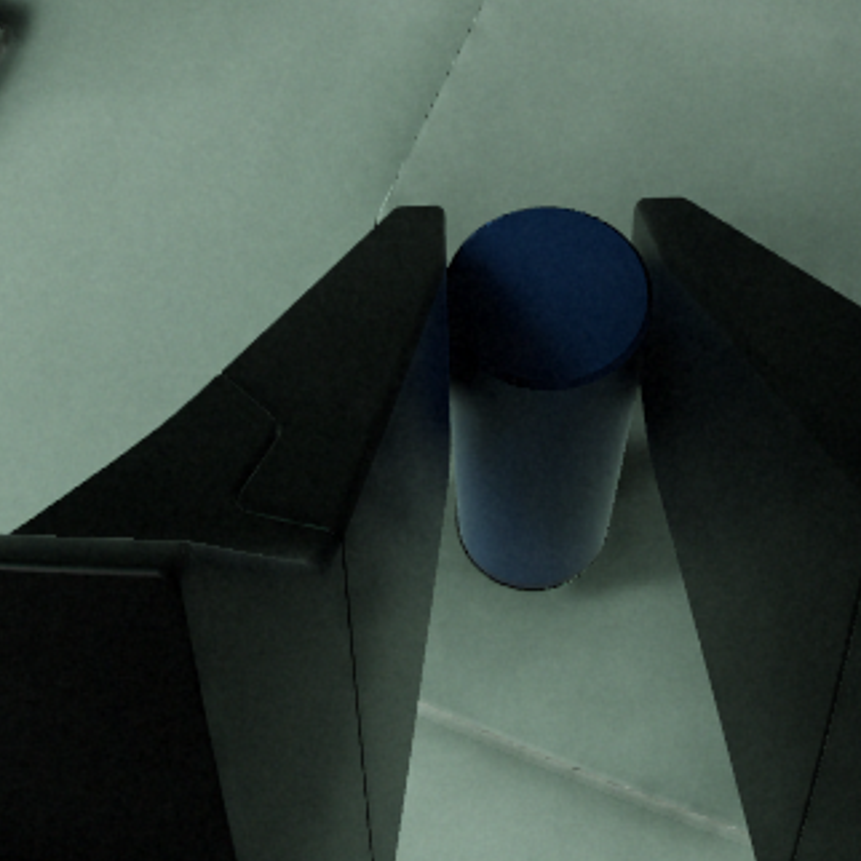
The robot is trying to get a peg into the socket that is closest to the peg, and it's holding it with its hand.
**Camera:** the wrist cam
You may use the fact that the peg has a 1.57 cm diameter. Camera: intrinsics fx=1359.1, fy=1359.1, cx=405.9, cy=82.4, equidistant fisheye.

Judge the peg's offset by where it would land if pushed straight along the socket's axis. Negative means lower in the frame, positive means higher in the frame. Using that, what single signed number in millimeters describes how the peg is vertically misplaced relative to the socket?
-1.5 mm
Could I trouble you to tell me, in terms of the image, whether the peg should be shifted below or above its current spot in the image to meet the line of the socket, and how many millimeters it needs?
Above, 1.5 mm
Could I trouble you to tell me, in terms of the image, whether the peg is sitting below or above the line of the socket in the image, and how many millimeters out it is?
Below, 1.5 mm
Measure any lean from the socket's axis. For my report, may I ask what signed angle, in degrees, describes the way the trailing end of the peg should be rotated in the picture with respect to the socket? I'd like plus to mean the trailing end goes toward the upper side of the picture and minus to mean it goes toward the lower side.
-12°
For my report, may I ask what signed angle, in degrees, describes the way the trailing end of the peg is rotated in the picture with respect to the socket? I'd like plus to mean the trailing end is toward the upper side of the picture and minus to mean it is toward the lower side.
+12°
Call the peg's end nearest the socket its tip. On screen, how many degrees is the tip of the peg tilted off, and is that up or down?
12°, down
